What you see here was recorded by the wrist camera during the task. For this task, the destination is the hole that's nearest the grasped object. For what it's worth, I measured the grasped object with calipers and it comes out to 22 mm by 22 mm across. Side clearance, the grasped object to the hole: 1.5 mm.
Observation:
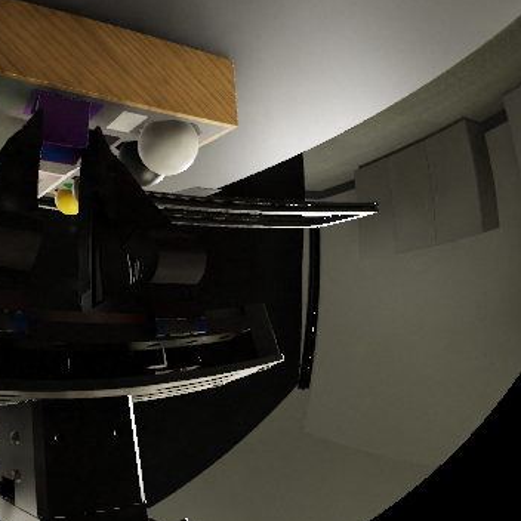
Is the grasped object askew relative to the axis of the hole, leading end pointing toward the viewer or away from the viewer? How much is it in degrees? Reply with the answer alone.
5.1° away
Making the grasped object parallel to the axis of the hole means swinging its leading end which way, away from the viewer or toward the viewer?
toward
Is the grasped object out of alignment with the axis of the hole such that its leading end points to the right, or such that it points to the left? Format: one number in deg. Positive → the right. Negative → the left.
-1.8
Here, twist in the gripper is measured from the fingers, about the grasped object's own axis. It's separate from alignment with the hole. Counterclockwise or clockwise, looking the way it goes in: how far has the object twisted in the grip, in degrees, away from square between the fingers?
counterclockwise, 11.2 degrees
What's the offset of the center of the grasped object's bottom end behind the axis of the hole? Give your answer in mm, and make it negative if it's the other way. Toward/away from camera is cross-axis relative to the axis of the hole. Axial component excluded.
-7
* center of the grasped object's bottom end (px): [61, 108]
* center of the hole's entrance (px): [60, 109]
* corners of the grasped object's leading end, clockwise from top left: [40, 91], [91, 101], [79, 122], [33, 114]
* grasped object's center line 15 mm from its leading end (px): [57, 138]
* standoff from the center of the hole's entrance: 2 mm
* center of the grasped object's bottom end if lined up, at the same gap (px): [60, 113]
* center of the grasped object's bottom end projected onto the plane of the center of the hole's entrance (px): [61, 104]
